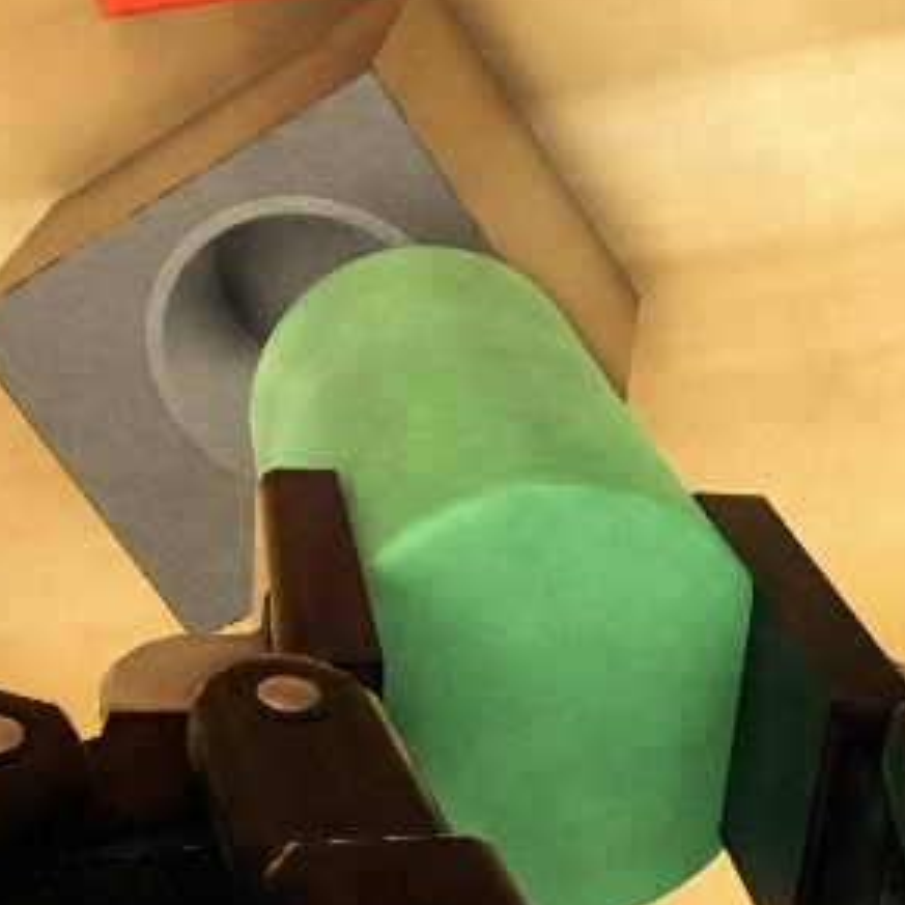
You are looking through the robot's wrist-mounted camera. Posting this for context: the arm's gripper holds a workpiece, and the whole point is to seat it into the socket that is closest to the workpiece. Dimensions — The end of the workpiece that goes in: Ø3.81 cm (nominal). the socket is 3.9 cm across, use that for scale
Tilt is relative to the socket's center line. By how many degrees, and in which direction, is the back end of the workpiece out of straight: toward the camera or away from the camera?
13°, toward the camera
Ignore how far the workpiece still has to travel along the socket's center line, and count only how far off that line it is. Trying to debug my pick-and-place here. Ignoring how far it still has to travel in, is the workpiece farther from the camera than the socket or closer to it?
Closer
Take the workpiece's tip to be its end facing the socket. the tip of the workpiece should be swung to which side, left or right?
right
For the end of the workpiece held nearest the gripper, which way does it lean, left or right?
right
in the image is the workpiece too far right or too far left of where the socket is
too far right
